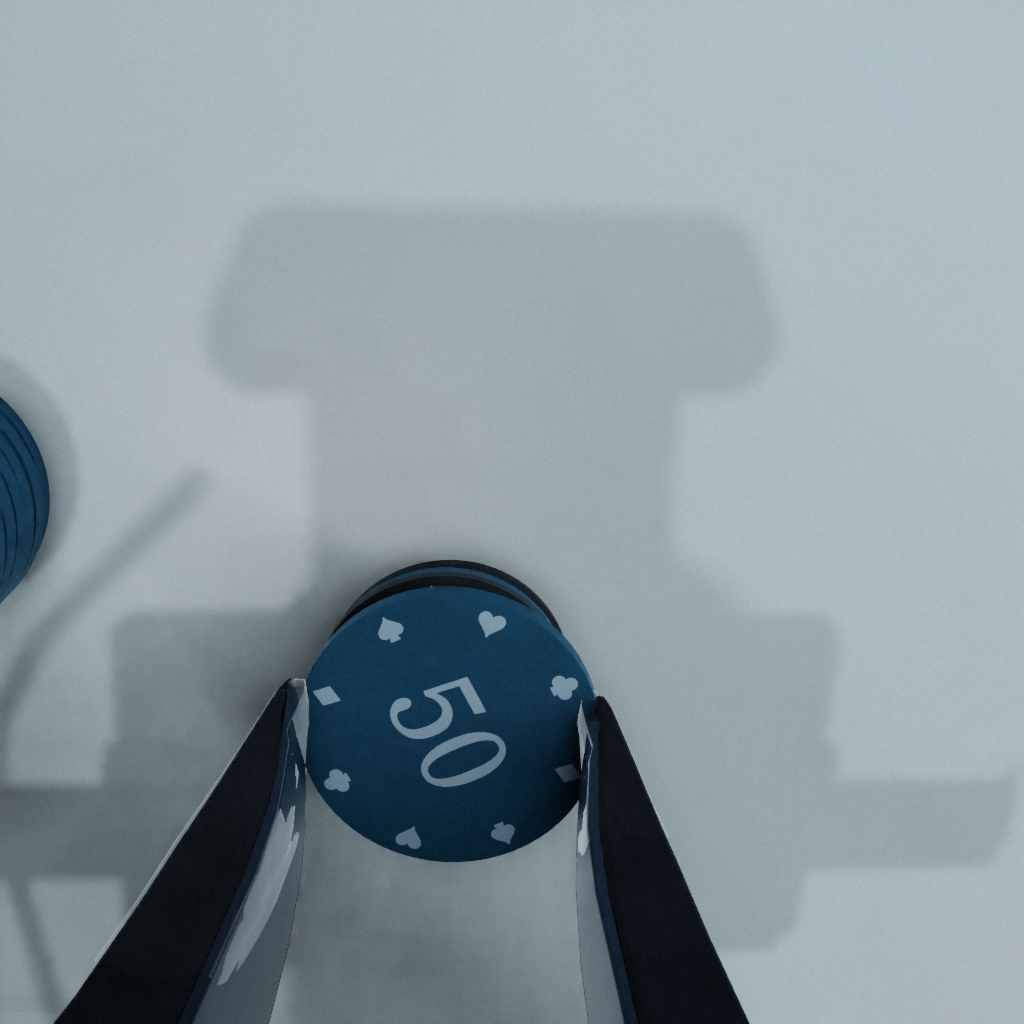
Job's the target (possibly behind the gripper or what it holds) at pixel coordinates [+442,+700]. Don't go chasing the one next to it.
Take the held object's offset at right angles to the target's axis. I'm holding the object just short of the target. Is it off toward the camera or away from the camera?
It's off toward the camera.
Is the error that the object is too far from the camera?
No
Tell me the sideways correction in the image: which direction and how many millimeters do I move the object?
Left, 1.0 mm
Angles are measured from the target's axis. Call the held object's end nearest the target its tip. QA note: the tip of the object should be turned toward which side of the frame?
Left
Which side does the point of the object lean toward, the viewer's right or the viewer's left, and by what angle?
The viewer's right, 4.7°
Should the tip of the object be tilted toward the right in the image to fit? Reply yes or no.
no
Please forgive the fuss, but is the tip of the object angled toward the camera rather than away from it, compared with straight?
Yes
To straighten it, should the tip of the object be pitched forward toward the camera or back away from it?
The tip should be pitched back away from the camera.
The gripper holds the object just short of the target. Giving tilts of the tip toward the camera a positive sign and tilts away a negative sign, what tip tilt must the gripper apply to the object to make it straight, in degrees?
-5.1°
